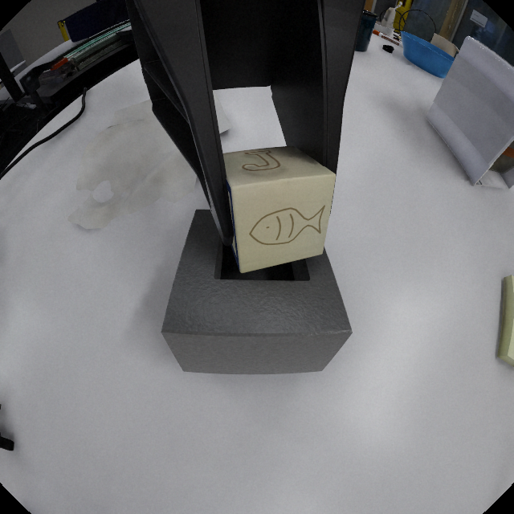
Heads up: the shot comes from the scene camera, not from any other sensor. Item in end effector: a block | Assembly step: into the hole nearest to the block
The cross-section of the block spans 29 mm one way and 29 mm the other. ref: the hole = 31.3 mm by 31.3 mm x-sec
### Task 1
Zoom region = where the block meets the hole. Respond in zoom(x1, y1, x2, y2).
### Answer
zoom(150, 70, 380, 300)
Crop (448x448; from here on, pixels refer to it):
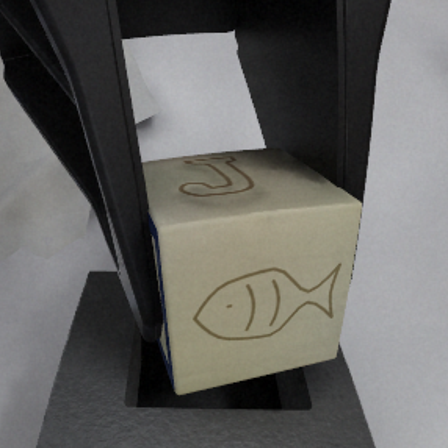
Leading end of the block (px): [233, 326]
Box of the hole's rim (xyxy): [123, 296, 313, 410]
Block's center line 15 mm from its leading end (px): [233, 256]
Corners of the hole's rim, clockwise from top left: [139, 296], [284, 301], [313, 410], [123, 406]
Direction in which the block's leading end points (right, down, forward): [0.03, 0.74, 0.67]
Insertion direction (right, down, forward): [-0.06, 0.73, 0.68]
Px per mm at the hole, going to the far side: 3.5
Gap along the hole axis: 0.003 m
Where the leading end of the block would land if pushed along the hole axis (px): [231, 338]

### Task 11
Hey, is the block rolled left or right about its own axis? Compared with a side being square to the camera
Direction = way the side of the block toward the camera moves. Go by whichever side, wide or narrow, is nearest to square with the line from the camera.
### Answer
Right

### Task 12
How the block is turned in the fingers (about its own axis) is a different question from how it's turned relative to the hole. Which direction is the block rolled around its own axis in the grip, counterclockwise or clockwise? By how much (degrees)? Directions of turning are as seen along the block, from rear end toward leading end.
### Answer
Counterclockwise, 2°

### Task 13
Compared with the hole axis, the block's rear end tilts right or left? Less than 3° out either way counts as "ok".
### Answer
Left

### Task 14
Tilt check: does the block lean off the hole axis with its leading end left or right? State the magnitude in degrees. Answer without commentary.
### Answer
Right, 5°

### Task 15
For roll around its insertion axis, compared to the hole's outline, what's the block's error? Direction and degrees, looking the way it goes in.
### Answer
Counterclockwise 15°

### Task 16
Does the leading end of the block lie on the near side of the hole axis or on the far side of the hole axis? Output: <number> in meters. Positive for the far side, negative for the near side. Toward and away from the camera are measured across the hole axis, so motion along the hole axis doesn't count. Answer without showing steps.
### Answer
0.003

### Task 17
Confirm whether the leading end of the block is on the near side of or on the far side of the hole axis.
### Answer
Far side
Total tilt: 5°
